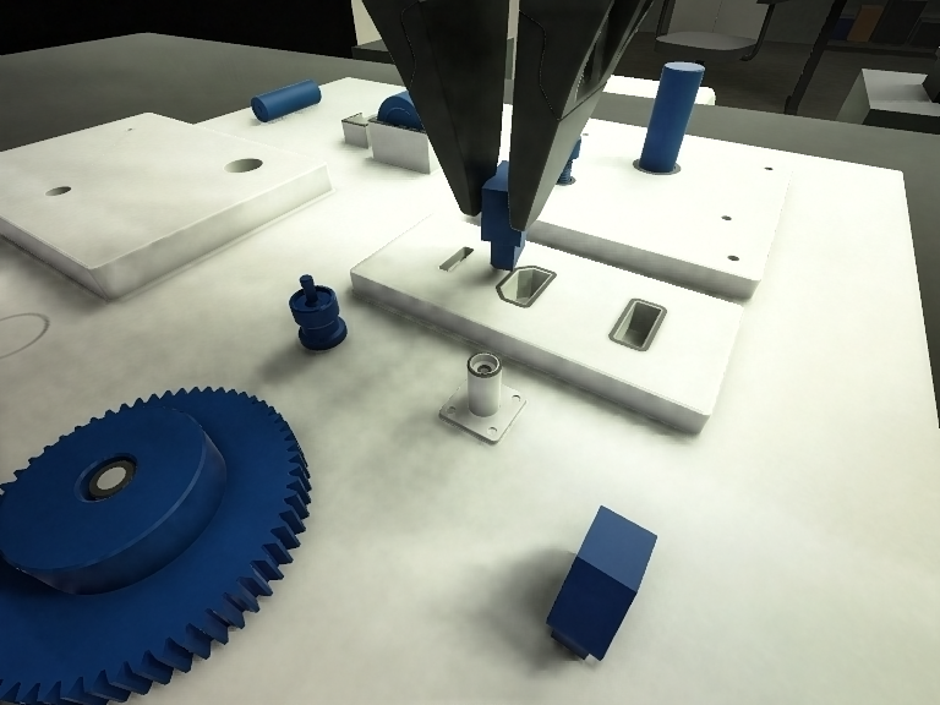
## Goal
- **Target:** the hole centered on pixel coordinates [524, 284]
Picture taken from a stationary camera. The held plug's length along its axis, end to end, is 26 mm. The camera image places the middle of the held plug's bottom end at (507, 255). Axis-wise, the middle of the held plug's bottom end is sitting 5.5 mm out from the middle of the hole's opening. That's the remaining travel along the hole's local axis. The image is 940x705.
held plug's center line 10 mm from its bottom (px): (509, 227)
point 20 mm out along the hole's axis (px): (529, 227)
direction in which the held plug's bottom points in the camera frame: [0.00, 0.72, 0.70]
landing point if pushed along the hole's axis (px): (506, 270)
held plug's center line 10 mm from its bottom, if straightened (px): (508, 227)
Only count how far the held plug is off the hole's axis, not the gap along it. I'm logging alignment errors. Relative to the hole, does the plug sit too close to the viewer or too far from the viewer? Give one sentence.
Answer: It sits too far from the viewer.
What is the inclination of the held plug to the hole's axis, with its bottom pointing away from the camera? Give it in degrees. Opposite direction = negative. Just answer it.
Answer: 0
